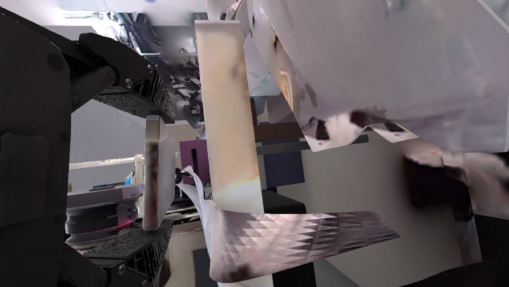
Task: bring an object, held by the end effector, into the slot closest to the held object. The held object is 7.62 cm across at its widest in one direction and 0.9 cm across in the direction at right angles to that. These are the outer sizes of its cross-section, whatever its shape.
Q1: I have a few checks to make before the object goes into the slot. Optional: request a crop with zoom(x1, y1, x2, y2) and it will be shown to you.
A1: zoom(80, 110, 210, 240)
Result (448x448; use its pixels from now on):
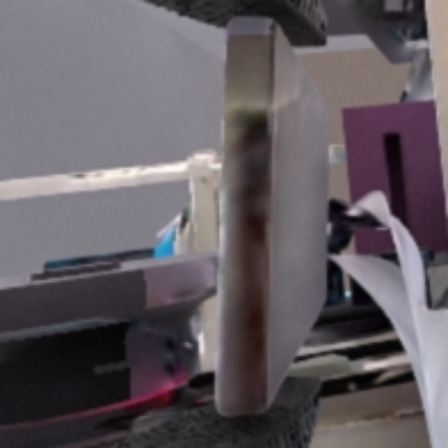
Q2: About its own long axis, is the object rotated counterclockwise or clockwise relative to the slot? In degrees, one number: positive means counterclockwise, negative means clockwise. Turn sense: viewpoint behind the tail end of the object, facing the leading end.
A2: -5.9
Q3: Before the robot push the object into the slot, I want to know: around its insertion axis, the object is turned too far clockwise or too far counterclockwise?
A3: Too far clockwise
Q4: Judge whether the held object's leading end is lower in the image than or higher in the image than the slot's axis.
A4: lower
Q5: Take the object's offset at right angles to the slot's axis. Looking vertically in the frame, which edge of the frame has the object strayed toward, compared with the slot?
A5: The bottom edge
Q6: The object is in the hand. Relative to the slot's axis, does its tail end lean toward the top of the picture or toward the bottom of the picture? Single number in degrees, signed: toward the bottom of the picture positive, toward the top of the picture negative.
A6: 0.2
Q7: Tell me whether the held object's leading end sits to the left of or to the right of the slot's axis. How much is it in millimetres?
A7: left, 19.1 mm
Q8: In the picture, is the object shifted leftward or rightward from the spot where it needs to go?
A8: It's shifted leftward.
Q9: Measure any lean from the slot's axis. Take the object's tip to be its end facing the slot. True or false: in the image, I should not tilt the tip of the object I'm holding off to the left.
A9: True
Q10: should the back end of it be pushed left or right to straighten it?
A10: left
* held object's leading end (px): (316, 204)
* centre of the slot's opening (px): (396, 193)
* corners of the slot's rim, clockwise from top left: (381, 133), (399, 131), (411, 253), (393, 256)
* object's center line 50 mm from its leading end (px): (304, 206)
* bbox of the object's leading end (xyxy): [302, 113, 329, 299]
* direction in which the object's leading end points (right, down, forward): [-0.27, 0.10, 0.96]
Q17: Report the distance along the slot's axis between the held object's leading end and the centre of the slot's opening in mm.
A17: Hard to tell from nearly end-on: roughly 164 to 217 mm. A look from the side would help.
